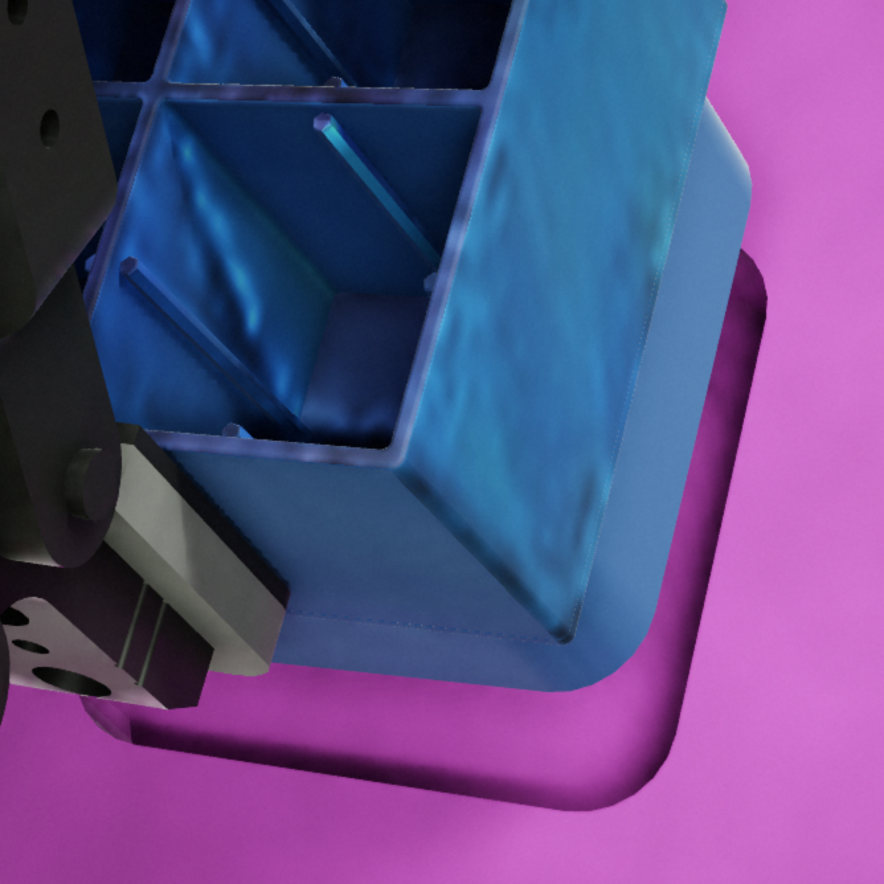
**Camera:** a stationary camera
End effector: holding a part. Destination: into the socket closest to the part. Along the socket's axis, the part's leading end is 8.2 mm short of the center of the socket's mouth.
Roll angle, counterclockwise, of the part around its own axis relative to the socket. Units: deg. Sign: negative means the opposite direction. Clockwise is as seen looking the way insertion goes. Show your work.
Across its leading end, its midline runs from [344, 671] to [494, 123]
Matched to the socket, that would run from [347, 672] to [491, 123]
So it's rolled about 1° clockwise
Final answer: -1

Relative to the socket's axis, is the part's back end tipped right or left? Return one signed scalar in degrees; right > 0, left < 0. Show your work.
Leading end at [422, 387]
50 mm back along its center line: [179, 119]
If it were straight, that would be at [256, 124]
The difference has a component of 80.1 px left
At about 11.85 px/mm, that's 80.1 / 11.85 = 6.8 mm
Its back end leans asin(6.8 / 50) = 8° that way, so its leading end points right
Final answer: -8

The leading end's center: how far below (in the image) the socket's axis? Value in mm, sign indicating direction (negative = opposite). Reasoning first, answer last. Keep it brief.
Leading end at [422, 387], socket at [421, 483]
Gap along the axis ≈ 8.2 mm
Pushed straight in, it lands at [444, 422]
Its miss has a component of 58.2 px toward the top of the picture
Scale that way ≈ 9.41 px/mm
Offset = 58.2 / 9.41 = 6.2 mm
Final answer: -6.2

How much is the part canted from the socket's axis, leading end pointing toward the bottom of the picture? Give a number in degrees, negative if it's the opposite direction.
2

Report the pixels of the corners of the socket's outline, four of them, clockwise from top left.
[217, 184], [783, 238], [656, 825], [53, 732]

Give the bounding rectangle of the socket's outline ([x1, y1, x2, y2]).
[53, 184, 783, 825]

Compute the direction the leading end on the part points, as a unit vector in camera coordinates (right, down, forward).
[0.35, 0.44, 0.83]

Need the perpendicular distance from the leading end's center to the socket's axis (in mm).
6.6
